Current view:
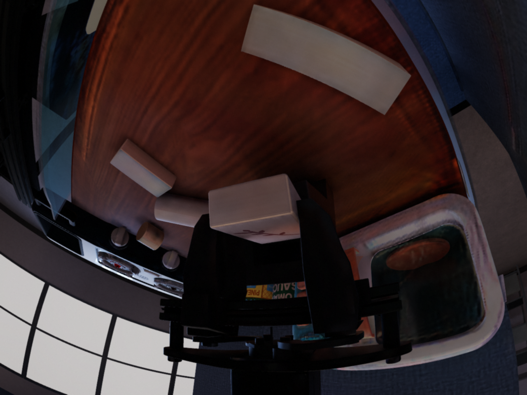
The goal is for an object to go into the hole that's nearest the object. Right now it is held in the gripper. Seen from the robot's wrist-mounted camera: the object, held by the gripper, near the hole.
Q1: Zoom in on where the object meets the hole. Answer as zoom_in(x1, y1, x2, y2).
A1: zoom_in(160, 120, 400, 360)
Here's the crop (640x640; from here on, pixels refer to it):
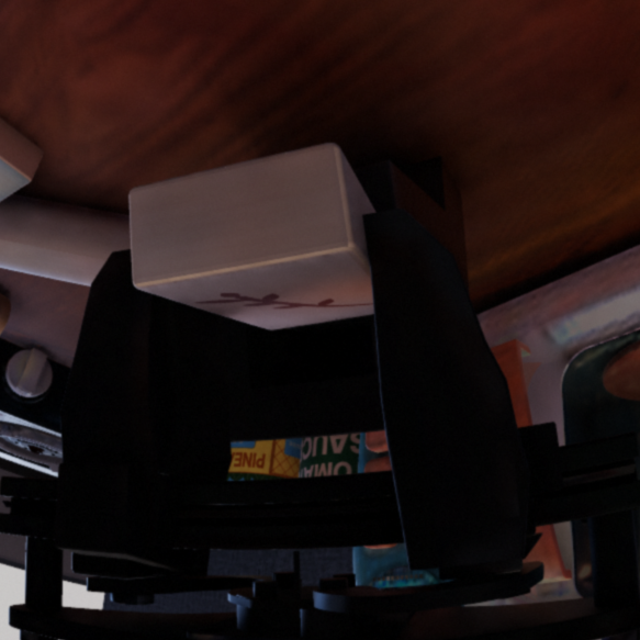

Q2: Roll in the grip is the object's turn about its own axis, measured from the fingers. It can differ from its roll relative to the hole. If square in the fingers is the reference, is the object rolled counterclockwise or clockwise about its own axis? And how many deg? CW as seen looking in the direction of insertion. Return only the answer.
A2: 1.3° counterclockwise

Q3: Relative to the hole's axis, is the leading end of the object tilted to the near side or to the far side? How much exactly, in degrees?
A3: 13.1° to the far side

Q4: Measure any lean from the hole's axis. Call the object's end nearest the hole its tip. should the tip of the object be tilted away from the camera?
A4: no

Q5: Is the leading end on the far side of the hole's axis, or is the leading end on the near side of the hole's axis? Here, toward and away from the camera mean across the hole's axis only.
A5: Near side

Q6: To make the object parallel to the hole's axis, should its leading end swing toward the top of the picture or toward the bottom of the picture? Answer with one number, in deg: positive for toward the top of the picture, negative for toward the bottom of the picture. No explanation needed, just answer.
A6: 3.0

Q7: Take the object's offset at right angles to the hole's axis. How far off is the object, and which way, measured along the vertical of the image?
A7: 13.8 mm toward the top

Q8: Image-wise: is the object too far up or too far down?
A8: Too far up

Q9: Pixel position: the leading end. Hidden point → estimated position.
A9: (331, 288)

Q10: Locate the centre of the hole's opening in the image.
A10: (306, 346)

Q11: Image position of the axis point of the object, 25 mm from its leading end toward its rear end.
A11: (301, 266)

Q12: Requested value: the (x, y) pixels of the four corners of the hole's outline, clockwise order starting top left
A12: (245, 321), (367, 298), (376, 373), (250, 389)

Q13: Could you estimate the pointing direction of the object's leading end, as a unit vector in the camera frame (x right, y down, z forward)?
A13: [0.30, 0.27, 0.91]

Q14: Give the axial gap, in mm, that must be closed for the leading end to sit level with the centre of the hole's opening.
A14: 6.7 mm

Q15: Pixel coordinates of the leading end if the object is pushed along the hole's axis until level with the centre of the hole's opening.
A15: (344, 292)
